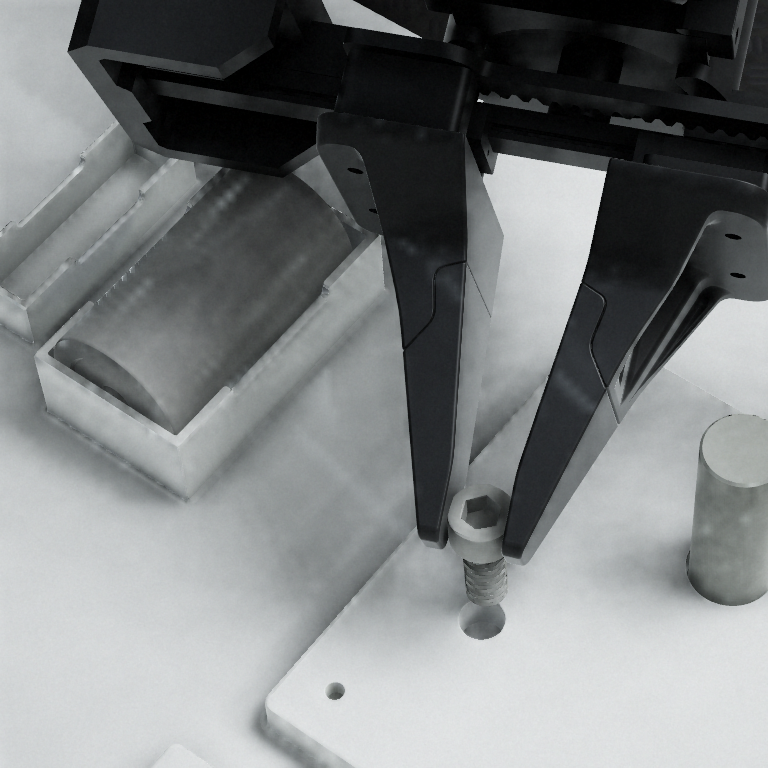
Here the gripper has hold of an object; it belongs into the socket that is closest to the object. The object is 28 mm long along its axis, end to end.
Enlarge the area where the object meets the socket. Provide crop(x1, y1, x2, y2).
crop(400, 470, 620, 690)
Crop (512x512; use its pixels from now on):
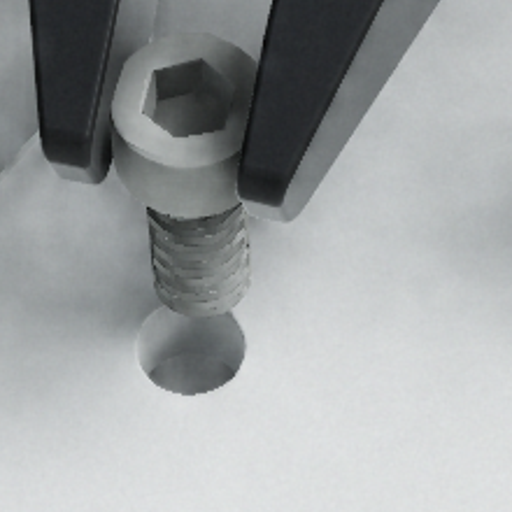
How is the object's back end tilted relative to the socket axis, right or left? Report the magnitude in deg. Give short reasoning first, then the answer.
Leading end at (202, 278)
20 mm back along its center line: (192, 152)
If it were straight, that would be at (199, 152)
The difference has a component of 6.2 px left
At about 12.48 px/mm, that's 6.2 / 12.48 = 0.5 mm
Its back end leans asin(0.5 / 20) = 1° that way, so its leading end points right
So: Left, 1°
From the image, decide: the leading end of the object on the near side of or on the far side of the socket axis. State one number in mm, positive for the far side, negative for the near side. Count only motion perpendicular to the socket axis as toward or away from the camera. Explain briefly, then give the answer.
Leading end at (202, 278), socket at (190, 346)
Gap along the axis ≈ 4.1 mm
Pushed straight in, it lands at (203, 303)
Its miss has a component of 42.1 px to the far side
Scale that way ≈ 10.44 px/mm
Offset = 42.1 / 10.44 = 4.0 mm
So: 4.0
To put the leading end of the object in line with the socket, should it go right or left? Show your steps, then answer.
Leading end at (202, 278), socket at (190, 346)
Gap along the axis ≈ 4.1 mm
Pushed straight in, it lands at (203, 303)
Its miss has a component of 14.4 px right
Scale that way ≈ 12.03 px/mm
Offset = 14.4 / 12.03 = 1.2 mm
So: Left
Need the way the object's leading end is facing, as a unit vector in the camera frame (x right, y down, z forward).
[0.07, 0.57, 0.82]
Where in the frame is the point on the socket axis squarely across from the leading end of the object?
(189, 321)
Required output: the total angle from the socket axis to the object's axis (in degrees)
1°
